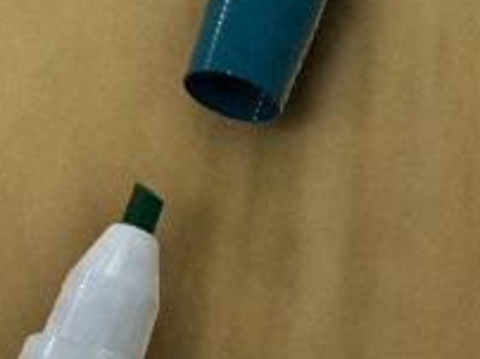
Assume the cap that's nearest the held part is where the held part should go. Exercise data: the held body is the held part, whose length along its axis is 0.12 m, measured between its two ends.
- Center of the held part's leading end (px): [150, 184]
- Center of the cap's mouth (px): [231, 96]
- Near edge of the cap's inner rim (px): [238, 77]
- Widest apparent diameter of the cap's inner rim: 97 px
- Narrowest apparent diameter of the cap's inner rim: 40 px
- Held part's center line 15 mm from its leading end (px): [110, 290]
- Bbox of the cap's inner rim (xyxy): [185, 71, 277, 121]
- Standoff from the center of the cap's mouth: 16 mm
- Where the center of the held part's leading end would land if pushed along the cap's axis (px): [188, 79]
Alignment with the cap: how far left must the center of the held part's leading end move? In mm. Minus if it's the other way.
-6
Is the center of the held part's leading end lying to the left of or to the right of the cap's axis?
Left
